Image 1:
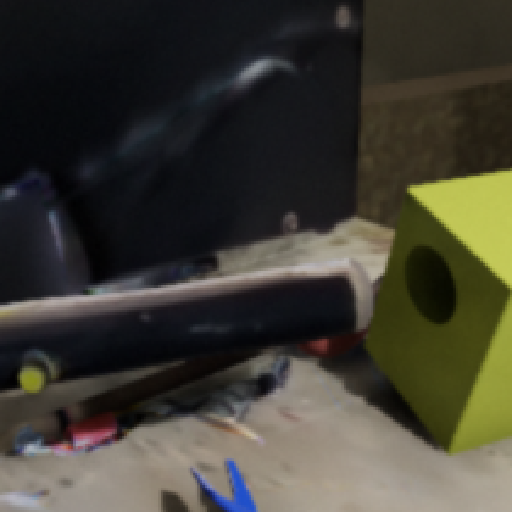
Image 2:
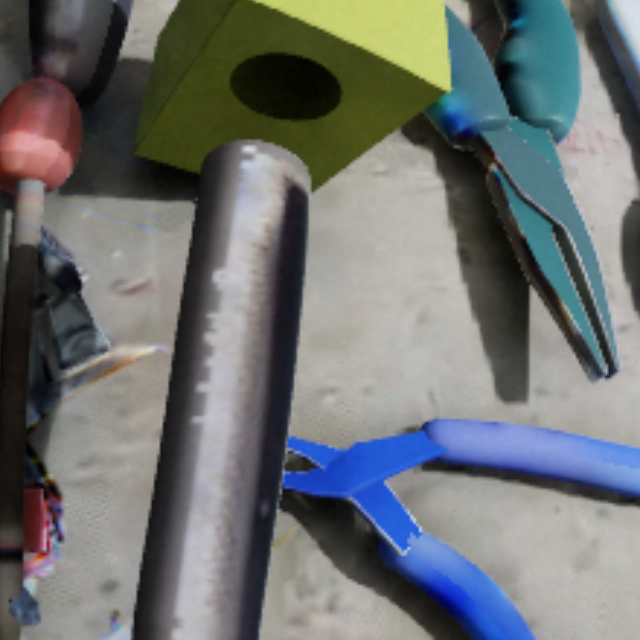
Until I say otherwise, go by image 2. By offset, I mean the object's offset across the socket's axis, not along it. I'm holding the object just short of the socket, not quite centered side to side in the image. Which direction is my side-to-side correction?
Rightward.
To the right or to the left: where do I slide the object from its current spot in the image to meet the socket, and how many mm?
To the right, 4 mm
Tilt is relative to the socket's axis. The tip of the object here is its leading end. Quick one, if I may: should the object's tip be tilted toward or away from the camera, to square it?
Toward
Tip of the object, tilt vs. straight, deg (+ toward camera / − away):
-3.0°
